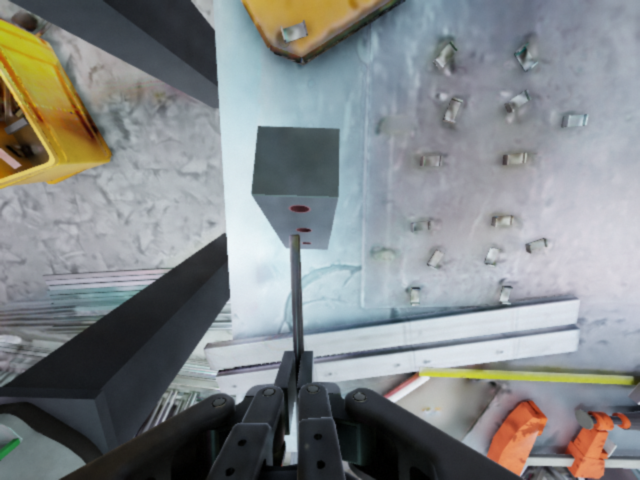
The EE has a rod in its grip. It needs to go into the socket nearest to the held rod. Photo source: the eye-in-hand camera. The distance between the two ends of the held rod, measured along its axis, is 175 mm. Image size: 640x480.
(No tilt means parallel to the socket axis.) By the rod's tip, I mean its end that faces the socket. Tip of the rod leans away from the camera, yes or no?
No
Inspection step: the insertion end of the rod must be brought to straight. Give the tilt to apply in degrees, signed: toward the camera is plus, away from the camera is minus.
-14.1°
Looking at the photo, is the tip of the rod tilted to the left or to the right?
To the left.
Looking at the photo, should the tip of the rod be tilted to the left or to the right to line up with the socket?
To the right.
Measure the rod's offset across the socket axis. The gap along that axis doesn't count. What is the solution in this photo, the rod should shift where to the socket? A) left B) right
B
